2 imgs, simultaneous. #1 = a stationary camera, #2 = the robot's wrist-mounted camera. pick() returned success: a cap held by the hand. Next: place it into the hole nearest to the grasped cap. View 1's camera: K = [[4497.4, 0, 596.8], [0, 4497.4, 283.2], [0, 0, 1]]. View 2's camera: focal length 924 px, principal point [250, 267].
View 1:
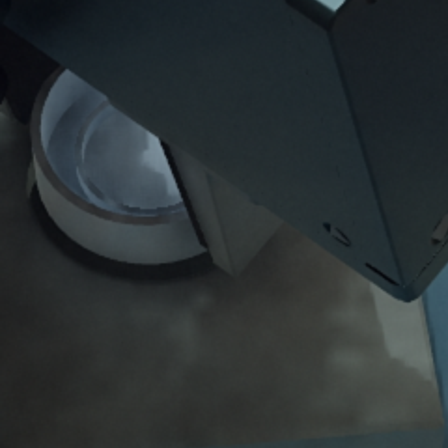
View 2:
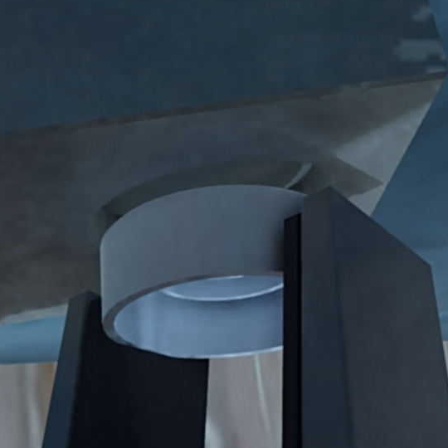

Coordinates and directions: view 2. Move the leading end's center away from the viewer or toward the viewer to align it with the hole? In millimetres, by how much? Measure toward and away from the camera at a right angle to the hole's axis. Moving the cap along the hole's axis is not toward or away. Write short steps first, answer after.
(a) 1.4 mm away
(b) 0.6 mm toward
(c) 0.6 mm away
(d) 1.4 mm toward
View 2: leading end at [223, 238], hole at [214, 215]
View 1: leading end at [151, 168], hole at [148, 185]
Let g be the gap along the axis, d the offset away from view 2's camera, and s the offset to the right in view 2
s ≈ 0.5 mm
In view 2 it looks 3.4 mm out along the axis: 0.94 g + 0.35 d = 3.4
In view 1 it looks 0.5 mm across the axis (right is positive): 0.97 d - 0.24 s = 0.5
Solving: g = 3.4 mm, d = 0.6 mm
So: b
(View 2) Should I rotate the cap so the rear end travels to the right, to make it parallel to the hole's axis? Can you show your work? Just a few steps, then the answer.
Leading end at [223, 238]
10 mm back along its center line: [228, 305]
If it were straight, that would be at [236, 306]
The difference has a component of 7.5 px to the left
At about 7.32 px/mm, that's 7.5 / 7.32 = 1.0 mm
Its rear end leans asin(1.0 / 10) = 6° that way, so its leading end points to the right
So: yes
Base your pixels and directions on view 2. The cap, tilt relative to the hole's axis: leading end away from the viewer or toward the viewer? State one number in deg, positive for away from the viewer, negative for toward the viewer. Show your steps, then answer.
If it were straight, the cap would be seen about 71° from end-on
It's seen about 66° from end-on
Its rear end leans 71 - 66 = 5° toward the viewer, so its leading end points away from the viewer
So: +5
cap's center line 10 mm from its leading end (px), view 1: [148, 132]
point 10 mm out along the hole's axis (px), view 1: [149, 143]
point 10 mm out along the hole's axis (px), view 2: [228, 282]
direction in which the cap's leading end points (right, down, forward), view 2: [-0.09, -0.92, 0.38]
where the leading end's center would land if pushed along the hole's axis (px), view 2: [219, 216]
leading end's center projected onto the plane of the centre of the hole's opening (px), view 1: [151, 182]
